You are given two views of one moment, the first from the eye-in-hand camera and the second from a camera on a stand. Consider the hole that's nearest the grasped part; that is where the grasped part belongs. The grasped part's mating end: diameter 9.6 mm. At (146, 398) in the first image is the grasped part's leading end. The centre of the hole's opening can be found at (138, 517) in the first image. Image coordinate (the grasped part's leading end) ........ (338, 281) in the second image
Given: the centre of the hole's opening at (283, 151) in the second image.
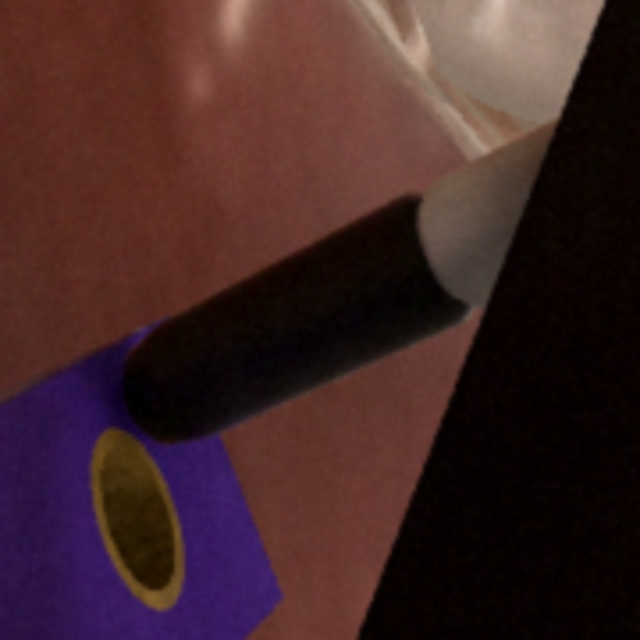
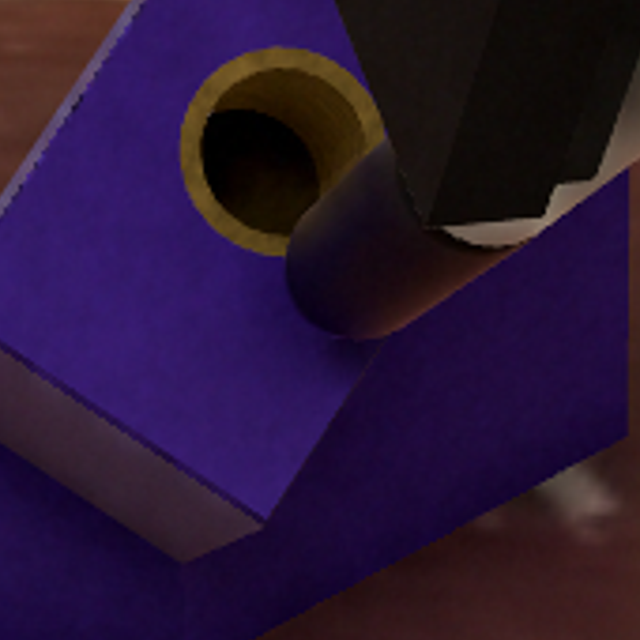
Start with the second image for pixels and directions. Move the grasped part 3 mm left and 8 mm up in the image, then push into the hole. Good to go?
No. Tilt the grasped part's rear end 7.2 deg left and 7.0 deg down in the image, pivoting on its leading end. Then make that move, and slide it straight in.
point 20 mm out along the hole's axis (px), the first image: (379, 411)
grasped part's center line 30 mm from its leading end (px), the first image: (470, 239)
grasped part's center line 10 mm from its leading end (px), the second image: (387, 243)
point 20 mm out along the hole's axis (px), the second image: (338, 104)
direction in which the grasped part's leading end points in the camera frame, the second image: [-0.28, 0.17, 0.95]
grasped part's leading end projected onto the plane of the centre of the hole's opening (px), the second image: (334, 284)
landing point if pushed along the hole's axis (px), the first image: (128, 406)
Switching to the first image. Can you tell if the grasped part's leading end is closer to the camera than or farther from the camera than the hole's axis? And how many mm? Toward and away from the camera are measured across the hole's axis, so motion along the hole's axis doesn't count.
farther, 5 mm
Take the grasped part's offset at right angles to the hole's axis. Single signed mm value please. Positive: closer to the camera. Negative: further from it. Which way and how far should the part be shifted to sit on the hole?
5
